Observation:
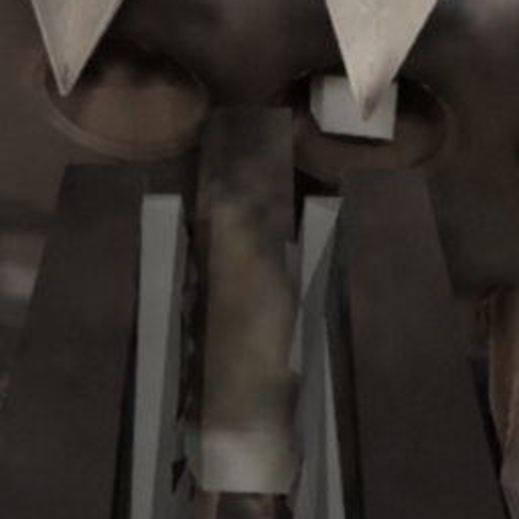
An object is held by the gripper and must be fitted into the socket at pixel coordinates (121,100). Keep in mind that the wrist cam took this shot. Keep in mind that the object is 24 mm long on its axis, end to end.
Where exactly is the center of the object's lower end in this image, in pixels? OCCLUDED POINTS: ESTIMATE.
(246, 139)
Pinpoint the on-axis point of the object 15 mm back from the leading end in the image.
(243, 322)
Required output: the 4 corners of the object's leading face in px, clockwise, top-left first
(201, 106), (291, 108), (288, 171), (203, 169)
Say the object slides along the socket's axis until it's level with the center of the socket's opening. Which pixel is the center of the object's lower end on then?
(250, 115)
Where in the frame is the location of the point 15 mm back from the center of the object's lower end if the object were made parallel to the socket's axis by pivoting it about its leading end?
(206, 336)
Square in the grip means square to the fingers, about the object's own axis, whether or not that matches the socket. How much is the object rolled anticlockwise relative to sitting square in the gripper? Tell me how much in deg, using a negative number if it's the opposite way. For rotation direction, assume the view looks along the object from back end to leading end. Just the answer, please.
-1
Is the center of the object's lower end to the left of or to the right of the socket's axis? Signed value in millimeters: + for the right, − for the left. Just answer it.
9.1
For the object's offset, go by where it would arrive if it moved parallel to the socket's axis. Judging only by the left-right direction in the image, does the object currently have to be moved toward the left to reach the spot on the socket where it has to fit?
Yes
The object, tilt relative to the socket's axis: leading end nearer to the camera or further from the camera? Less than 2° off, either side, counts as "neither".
Further
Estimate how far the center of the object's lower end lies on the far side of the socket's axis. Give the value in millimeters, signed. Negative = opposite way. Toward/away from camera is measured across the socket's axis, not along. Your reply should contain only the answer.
-2.1
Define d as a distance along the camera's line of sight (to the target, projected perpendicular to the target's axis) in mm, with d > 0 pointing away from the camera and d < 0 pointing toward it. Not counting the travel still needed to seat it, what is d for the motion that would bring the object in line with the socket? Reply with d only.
2.1
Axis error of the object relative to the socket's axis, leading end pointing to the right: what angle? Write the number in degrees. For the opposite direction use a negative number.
-7
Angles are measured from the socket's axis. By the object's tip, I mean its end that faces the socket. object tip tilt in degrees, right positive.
-7
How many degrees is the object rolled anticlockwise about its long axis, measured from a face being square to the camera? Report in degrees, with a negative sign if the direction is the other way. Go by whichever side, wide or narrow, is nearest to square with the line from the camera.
0
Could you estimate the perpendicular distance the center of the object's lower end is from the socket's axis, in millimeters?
9.3
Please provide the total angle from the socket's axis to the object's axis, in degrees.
11
